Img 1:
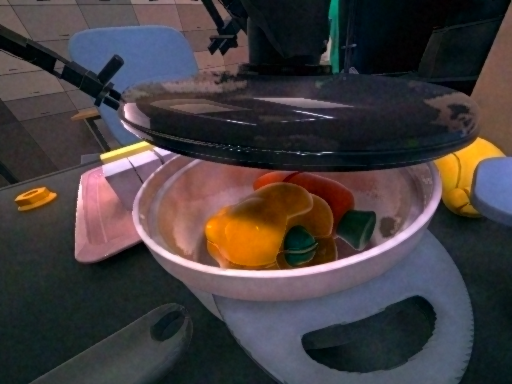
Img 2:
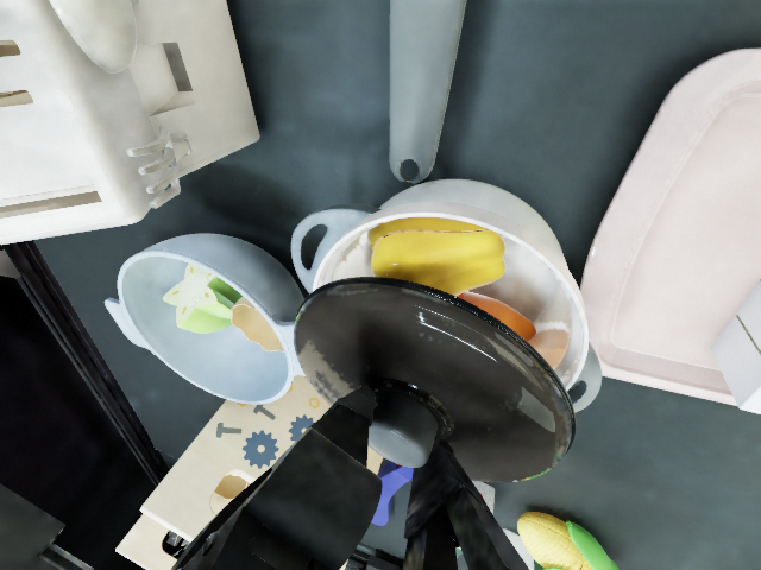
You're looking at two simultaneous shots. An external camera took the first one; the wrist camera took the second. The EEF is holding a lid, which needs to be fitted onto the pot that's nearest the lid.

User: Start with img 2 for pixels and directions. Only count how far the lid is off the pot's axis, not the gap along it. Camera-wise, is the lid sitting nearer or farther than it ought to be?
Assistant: farther
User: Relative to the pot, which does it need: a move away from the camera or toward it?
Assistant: toward
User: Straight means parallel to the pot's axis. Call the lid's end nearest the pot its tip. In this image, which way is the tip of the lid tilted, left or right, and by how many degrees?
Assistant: Right, 6 degrees
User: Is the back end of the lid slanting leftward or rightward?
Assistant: It slants leftward.
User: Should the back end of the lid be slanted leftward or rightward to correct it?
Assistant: It should be slanted rightward.
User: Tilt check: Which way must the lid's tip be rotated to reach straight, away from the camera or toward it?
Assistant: The tip must be rotated 8° away from the camera.
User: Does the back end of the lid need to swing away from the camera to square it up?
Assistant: No
